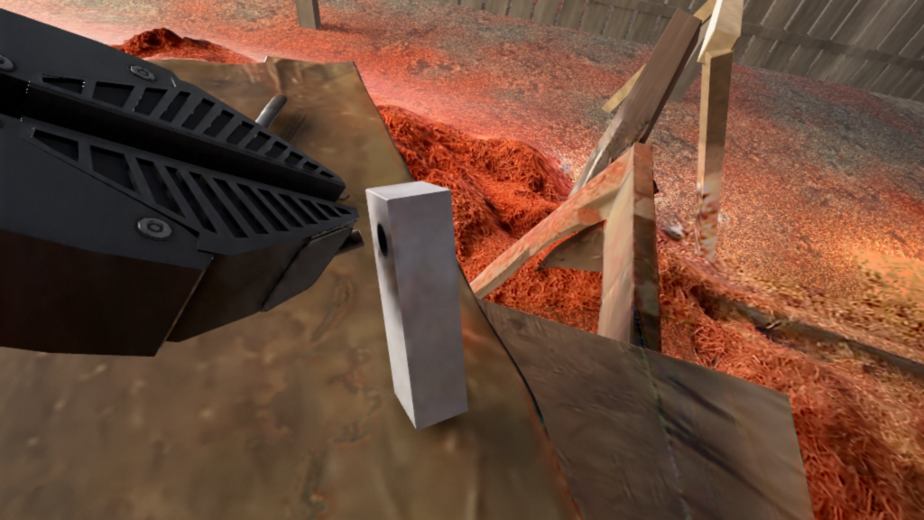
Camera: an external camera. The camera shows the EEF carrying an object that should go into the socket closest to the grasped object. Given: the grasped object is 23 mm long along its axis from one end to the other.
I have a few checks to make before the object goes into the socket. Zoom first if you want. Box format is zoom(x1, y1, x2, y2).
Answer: zoom(320, 190, 420, 290)
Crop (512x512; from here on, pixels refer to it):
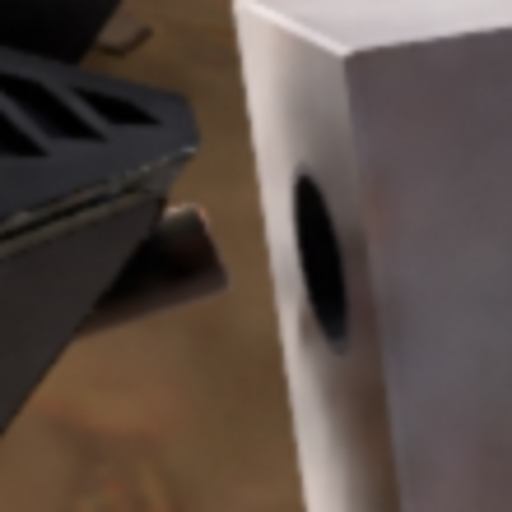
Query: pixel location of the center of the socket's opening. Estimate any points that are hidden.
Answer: (319, 259)
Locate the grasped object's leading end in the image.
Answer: (216, 244)
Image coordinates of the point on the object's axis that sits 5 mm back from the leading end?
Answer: (135, 274)
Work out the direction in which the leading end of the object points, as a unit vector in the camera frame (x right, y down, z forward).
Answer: [0.91, -0.37, 0.19]
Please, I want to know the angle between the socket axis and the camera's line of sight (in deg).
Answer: 76.2 deg
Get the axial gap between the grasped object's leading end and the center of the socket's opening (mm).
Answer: 3.9 mm
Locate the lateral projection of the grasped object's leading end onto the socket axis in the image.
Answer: (252, 272)
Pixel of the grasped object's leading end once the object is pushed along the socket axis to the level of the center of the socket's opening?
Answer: (280, 232)
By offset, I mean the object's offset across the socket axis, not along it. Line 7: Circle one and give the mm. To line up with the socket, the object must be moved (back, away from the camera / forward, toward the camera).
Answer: Forward, toward the camera, 8.1 mm
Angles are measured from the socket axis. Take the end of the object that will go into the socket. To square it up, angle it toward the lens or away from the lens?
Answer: Away from the lens
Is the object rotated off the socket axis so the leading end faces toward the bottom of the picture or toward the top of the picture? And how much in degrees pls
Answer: Up, 10.2 deg
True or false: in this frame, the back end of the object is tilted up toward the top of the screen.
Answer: False
